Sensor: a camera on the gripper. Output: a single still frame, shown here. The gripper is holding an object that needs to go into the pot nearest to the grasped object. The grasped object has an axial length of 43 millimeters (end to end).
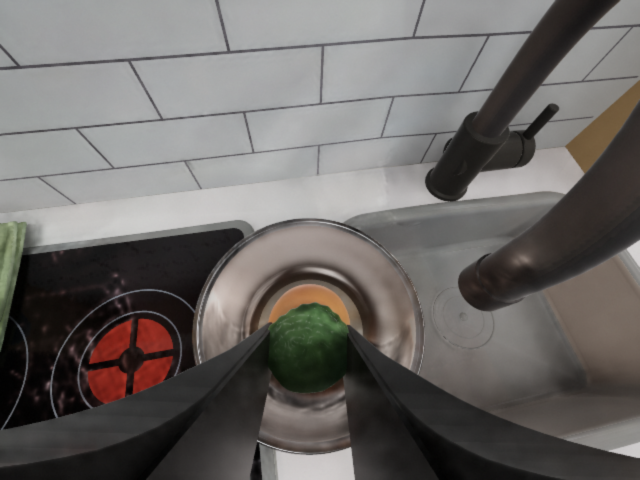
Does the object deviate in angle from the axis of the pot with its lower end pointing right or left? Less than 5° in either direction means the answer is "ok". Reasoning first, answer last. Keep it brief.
Lower end at [310, 320]
30 mm back along its center line: [307, 339]
If it were straight, that would be at [311, 307]
The difference has a component of 3.3 px left
At about 2.55 px/mm, that's 3.3 / 2.55 = 1.3 mm
Its rear end leans asin(1.3 / 30) = 2° that way, so its lower end points right
So: ok
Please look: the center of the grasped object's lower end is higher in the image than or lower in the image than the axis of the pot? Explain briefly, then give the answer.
Lower end at [310, 320], pot at [310, 314]
Gap along the axis ≈ 7.7 mm
Pushed straight in, it lands at [309, 323]
Its miss has a component of 8.8 px down in the image
Scale that way ≈ 1.96 px/mm
Offset = 8.8 / 1.96 = 4.5 mm
So: Lower
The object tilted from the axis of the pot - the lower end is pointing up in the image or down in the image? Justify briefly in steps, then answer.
Lower end at [310, 320]
30 mm back along its center line: [307, 339]
If it were straight, that would be at [311, 307]
The difference has a component of 31.5 px down in the image
At about 2.62 px/mm, that's 31.5 / 2.62 = 12.0 mm
Its rear end leans asin(12.0 / 30) = 24° that way, so its lower end points up in the image
So: Up
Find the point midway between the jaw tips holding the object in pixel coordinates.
[306, 331]
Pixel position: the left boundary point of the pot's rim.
[199, 313]
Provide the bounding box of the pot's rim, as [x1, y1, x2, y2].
[198, 222, 418, 445]
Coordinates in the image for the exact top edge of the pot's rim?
[311, 220]
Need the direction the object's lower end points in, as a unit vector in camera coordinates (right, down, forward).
[0.00, 0.04, 1.00]
